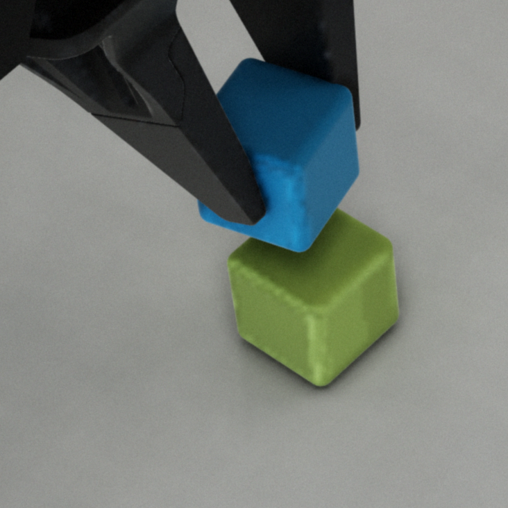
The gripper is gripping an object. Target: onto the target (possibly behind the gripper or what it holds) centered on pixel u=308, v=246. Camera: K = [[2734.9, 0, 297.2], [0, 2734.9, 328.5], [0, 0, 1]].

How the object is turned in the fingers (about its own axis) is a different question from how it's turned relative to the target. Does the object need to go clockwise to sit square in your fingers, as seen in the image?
Yes

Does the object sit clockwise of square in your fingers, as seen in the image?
No

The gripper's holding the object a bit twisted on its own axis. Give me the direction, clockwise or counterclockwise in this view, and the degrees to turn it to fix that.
Clockwise, 12°

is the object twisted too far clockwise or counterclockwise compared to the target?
counterclockwise

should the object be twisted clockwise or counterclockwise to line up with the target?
clockwise

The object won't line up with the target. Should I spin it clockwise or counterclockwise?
Spin it 14° clockwise.

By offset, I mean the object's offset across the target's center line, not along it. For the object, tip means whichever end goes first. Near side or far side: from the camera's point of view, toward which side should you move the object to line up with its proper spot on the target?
Near side

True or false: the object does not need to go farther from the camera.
True

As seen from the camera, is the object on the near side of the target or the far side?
far

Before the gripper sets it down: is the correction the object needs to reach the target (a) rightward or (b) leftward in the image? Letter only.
a

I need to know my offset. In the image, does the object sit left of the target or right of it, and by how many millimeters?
Left of it, 4.4 mm
